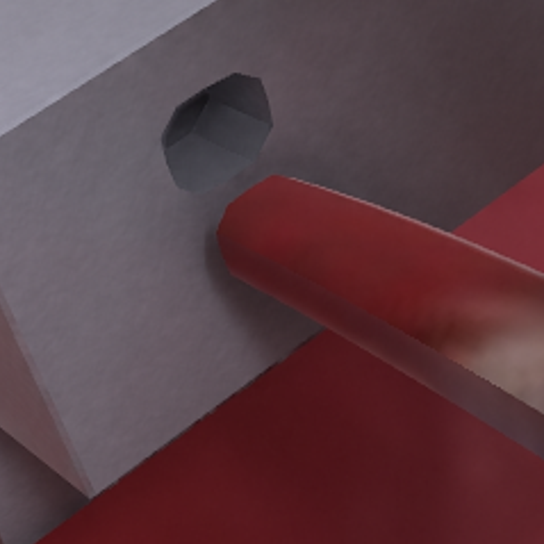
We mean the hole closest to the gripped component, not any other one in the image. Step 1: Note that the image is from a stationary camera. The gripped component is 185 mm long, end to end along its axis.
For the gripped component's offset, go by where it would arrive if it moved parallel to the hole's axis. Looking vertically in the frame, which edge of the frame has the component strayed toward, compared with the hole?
The bottom edge

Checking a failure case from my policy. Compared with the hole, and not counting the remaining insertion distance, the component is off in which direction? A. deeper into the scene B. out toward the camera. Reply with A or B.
A
